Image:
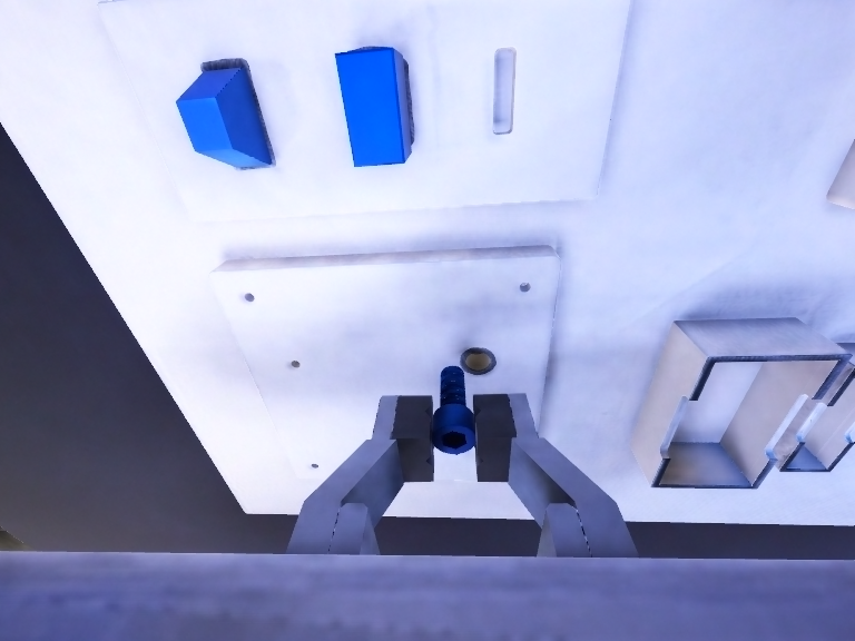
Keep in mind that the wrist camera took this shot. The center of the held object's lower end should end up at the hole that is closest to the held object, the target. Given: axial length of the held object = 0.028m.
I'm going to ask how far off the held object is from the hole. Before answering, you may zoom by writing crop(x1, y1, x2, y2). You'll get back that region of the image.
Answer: crop(400, 340, 520, 460)
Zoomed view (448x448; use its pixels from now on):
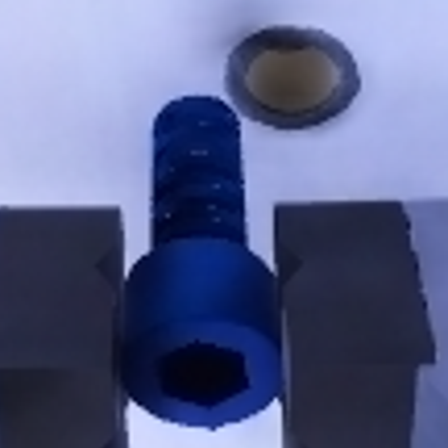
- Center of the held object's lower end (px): (195, 125)
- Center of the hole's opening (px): (292, 80)
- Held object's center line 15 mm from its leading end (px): (199, 245)
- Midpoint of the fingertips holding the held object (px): (198, 249)
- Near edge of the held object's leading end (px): (193, 90)
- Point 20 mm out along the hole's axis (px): (306, 234)
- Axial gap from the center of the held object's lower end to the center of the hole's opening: 7 mm
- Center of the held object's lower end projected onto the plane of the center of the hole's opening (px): (196, 75)

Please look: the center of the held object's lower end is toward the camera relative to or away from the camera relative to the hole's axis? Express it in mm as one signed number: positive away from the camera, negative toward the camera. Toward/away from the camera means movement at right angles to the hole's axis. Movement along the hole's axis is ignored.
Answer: -1

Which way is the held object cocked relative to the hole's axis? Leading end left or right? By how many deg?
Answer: 1 deg left

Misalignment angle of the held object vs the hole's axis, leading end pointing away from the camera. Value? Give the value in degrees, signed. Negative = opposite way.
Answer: 1

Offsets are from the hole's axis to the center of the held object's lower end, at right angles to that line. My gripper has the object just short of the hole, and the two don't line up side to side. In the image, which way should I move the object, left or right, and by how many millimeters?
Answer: Right, 9 mm

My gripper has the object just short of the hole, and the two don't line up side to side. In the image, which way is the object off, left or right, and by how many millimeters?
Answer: Left, 9 mm
